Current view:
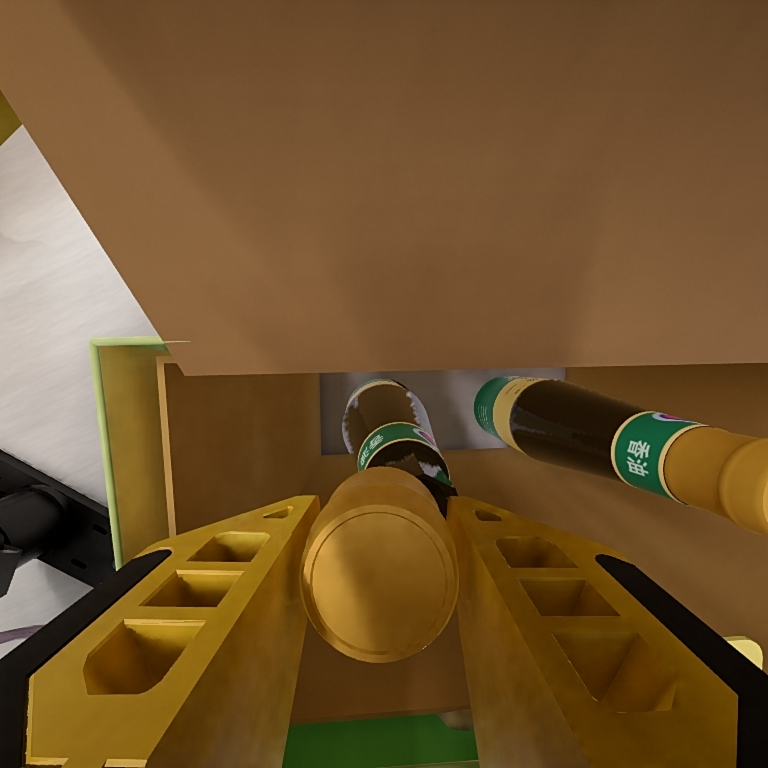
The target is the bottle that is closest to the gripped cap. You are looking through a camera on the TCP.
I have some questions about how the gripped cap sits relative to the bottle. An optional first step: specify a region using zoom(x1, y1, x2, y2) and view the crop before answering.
zoom(200, 370, 530, 700)
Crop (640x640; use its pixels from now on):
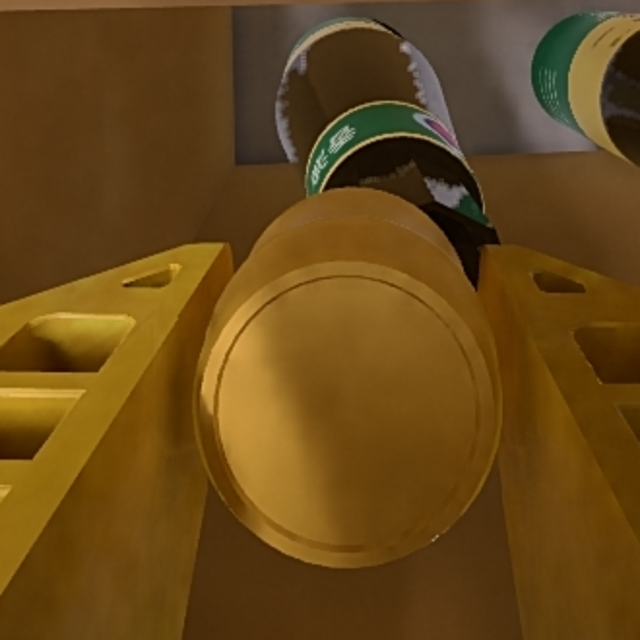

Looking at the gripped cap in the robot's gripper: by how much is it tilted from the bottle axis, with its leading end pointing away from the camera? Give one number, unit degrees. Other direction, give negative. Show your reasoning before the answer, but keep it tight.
Leading end at (353, 300)
30 mm back along its center line: (347, 393)
If it were straight, that would be at (371, 431)
The difference has a component of 40.9 px towards the camera
At about 9.03 px/mm, that's 40.9 / 9.03 = 4.5 mm
Its tail end leans asin(4.5 / 30) = 9° that way, so its leading end points away from the camera
Final answer: 9

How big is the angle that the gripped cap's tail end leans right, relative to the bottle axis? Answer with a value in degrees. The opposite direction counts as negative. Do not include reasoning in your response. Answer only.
-3

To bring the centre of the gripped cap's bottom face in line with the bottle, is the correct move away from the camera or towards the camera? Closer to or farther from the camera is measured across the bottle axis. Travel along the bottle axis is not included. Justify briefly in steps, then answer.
Leading end at (353, 300), bottle at (426, 289)
Gap along the axis ≈ 4.0 mm
Pushed straight on, it lands at (352, 288)
Its miss has a component of 21.3 px towards the camera
Scale that way ≈ 6.18 px/mm
Offset = 21.3 / 6.18 = 3.4 mm
Final answer: Away

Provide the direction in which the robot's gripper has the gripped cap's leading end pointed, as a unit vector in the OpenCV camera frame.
[0.02, 0.07, 1.00]

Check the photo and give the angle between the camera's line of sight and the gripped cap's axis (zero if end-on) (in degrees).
18 degrees
